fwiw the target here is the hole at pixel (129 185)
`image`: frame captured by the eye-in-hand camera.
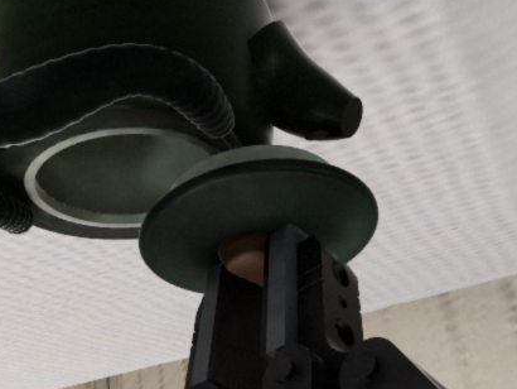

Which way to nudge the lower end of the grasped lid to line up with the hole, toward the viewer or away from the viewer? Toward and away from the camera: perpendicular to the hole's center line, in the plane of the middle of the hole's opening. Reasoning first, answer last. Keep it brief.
Leading end at [252, 199], hole at [129, 185]
Gap along the axis ≈ 15.0 mm
Pushed straight in, it lands at [245, 151]
Its miss has a component of 21.7 px toward the viewer
Scale that way ≈ 1.74 px/mm
Offset = 21.7 / 1.74 = 12.5 mm
Answer: Away

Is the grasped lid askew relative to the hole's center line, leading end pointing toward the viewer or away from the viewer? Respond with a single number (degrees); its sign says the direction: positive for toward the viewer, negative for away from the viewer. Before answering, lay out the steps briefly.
If it were straight, the grasped lid would be seen about 64° from end-on
It's seen about 55° from end-on
Its back end leans 64 - 55 = 9° toward the viewer, so its leading end points away from the viewer
Answer: -9

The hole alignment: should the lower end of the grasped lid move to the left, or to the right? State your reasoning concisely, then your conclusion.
Leading end at [252, 199], hole at [129, 185]
Gap along the axis ≈ 15.0 mm
Pushed straight in, it lands at [245, 151]
Its miss has a component of 118.2 px to the right
Scale that way ≈ 3.5 px/mm
Offset = 118.2 / 3.5 = 33.8 mm
Answer: Left

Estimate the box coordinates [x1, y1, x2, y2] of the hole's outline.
[35, 134, 220, 224]

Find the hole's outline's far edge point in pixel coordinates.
[140, 224]

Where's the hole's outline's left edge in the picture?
[36, 194]

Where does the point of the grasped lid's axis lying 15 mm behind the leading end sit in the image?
[260, 247]

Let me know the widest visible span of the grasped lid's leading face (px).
177

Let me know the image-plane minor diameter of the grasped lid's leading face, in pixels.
101

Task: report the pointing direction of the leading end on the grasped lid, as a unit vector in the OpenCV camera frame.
[-0.10, -0.82, 0.56]
